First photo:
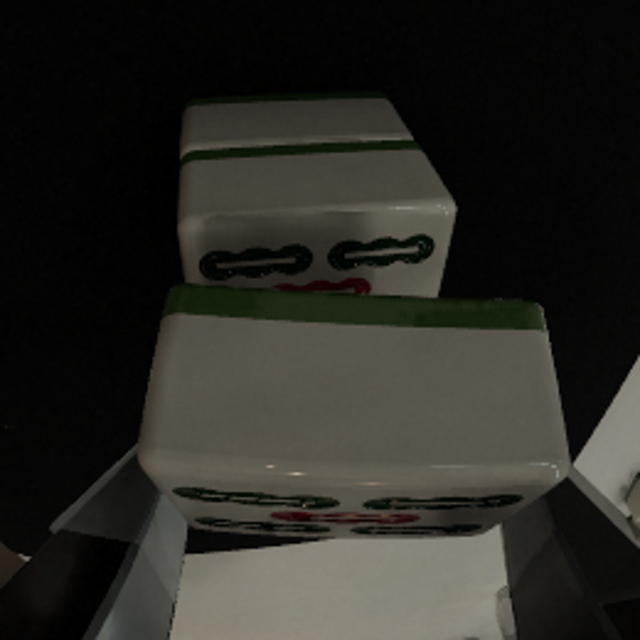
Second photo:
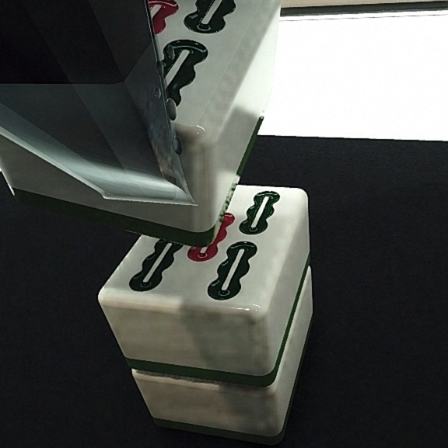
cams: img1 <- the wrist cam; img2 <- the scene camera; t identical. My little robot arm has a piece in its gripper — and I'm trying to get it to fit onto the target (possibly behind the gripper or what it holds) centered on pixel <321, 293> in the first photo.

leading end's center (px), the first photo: x=348, y=357
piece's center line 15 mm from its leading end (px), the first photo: x=348, y=465
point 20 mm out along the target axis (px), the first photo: x=347, y=389
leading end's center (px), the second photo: x=159, y=144
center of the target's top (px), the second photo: x=212, y=233
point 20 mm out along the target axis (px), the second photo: x=193, y=143
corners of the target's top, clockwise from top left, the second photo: x=181, y=178, x=309, y=186, x=257, y=314, x=89, y=293
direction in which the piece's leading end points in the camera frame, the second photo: [-0.12, 0.54, 0.83]
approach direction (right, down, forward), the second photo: [0.06, 0.73, 0.68]
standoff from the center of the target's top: 19.7 mm
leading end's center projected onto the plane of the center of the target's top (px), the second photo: x=182, y=231
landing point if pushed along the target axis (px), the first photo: x=322, y=263

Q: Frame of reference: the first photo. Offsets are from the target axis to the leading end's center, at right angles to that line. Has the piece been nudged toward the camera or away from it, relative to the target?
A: Toward it

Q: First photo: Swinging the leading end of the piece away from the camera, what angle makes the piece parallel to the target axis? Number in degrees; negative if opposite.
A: 10

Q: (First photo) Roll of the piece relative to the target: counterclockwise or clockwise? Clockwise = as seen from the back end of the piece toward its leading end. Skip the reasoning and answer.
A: counterclockwise

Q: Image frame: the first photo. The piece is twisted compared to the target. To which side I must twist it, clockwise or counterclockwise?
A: Clockwise

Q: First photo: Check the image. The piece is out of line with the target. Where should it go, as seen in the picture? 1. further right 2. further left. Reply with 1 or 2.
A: 2

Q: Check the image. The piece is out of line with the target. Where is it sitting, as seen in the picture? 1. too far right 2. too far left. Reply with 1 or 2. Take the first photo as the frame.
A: 1

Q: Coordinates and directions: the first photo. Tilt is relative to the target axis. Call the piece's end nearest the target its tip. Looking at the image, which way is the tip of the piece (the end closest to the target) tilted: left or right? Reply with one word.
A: right

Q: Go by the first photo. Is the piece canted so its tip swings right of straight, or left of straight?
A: Right

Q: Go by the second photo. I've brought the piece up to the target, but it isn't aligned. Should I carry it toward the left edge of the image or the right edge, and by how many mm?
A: The right edge, 5.9 mm
